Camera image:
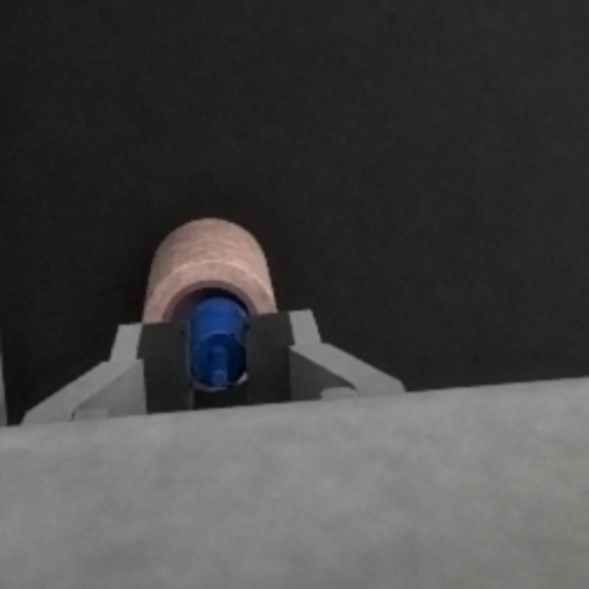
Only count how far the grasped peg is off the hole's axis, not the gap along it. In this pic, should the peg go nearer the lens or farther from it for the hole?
Farther
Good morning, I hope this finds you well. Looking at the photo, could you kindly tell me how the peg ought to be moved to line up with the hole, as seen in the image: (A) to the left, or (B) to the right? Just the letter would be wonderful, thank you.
A
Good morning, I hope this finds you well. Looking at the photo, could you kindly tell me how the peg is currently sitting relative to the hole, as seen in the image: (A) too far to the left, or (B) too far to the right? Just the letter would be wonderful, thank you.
B
